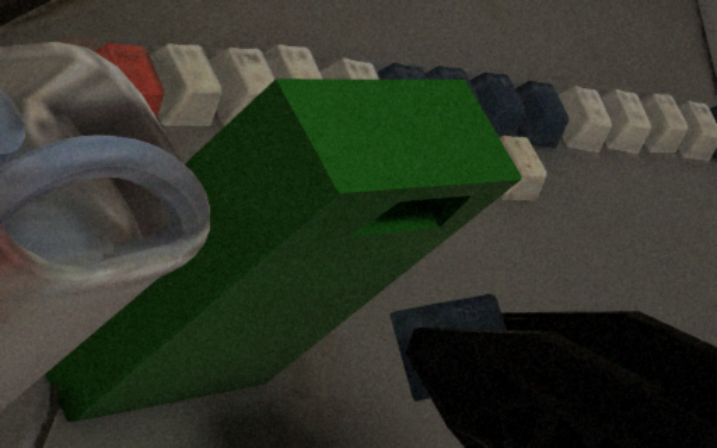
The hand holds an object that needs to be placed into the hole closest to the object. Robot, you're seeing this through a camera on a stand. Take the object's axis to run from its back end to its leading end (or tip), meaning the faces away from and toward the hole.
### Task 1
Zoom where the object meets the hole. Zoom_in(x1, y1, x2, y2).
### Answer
zoom_in(320, 150, 540, 370)
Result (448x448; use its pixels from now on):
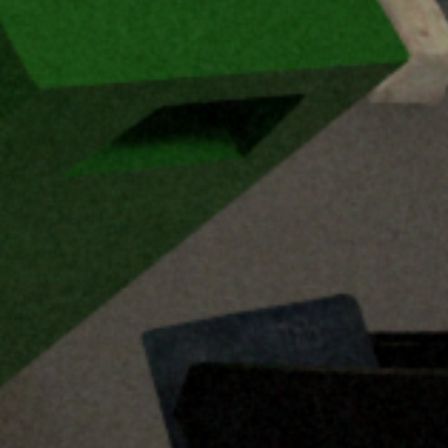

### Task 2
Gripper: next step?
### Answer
Tilt the object's back end 15° right and 10° to the near side, pivoting on its leading end. Shift the object 3.0 mm right and 12.4 mm to the near side. Then push it straight in.

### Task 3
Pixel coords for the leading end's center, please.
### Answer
(257, 306)

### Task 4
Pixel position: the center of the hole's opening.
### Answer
(195, 134)

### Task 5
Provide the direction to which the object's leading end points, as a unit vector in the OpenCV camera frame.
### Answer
[-0.25, -0.96, 0.10]

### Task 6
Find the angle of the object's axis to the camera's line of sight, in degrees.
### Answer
87

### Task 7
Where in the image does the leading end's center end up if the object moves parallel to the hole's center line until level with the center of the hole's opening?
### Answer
(185, 179)

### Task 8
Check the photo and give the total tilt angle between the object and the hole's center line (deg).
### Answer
18
